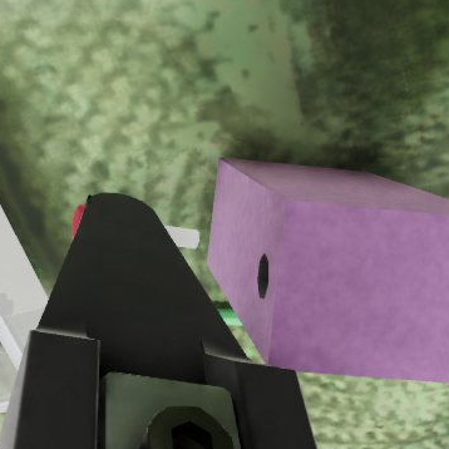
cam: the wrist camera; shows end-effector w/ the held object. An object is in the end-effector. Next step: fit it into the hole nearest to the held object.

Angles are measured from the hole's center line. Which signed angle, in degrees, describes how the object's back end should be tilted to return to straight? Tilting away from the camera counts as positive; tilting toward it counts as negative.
+12°
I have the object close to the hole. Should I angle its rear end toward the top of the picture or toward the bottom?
Bottom
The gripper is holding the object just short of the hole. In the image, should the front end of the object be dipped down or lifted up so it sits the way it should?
up
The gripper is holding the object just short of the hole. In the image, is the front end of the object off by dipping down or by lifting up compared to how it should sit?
down
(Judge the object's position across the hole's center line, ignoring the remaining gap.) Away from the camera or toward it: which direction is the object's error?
Away from the camera.
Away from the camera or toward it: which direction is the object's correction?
Toward the camera.
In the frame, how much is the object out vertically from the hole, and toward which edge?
3.6 mm, toward the top edge
